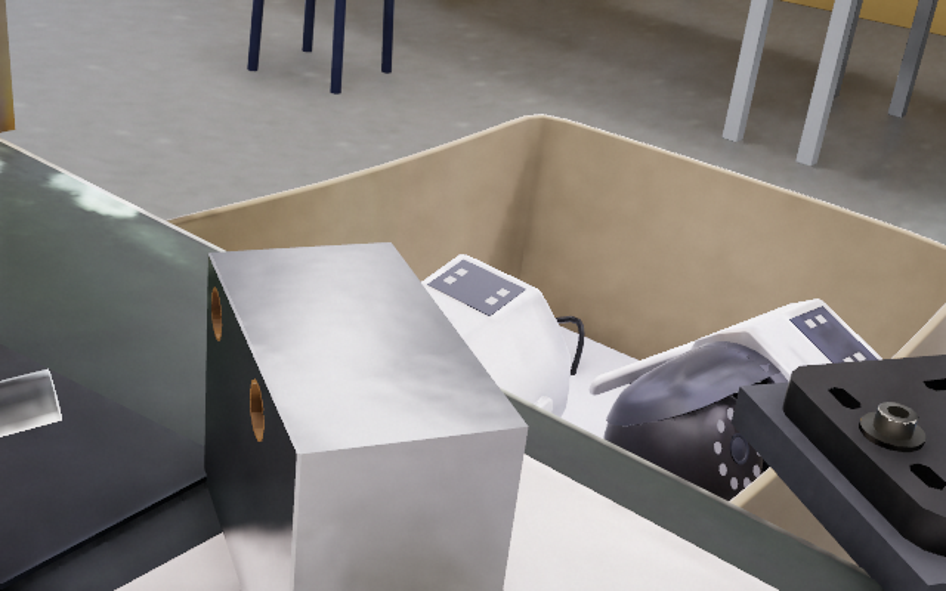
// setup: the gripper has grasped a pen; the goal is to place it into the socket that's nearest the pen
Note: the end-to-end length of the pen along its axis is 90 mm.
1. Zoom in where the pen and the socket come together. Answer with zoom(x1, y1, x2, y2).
zoom(0, 190, 360, 550)
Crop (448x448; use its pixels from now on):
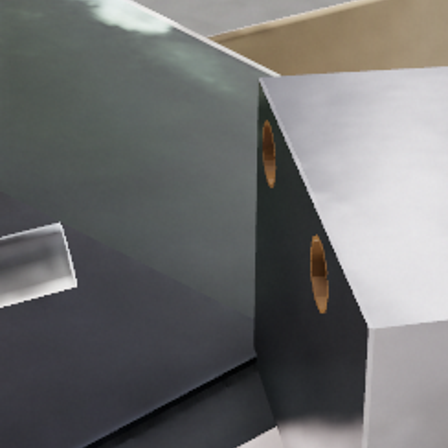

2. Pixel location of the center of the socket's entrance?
(319, 274)

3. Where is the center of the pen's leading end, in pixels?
(68, 254)

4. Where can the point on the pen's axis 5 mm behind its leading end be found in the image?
(32, 264)

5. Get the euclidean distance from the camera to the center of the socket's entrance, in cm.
23.6 cm

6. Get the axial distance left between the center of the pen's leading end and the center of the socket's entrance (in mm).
35.4 mm

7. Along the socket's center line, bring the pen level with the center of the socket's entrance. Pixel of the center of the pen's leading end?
(314, 231)

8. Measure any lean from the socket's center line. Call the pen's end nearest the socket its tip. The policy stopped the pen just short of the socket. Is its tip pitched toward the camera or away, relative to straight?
Its tip is pitched toward the camera.

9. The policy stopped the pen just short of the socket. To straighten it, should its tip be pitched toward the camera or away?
Its tip should be pitched away from the camera.

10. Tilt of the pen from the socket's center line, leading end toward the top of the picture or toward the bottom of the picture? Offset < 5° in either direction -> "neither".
up

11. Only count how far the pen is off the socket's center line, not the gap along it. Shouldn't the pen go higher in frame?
No

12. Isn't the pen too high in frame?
Yes
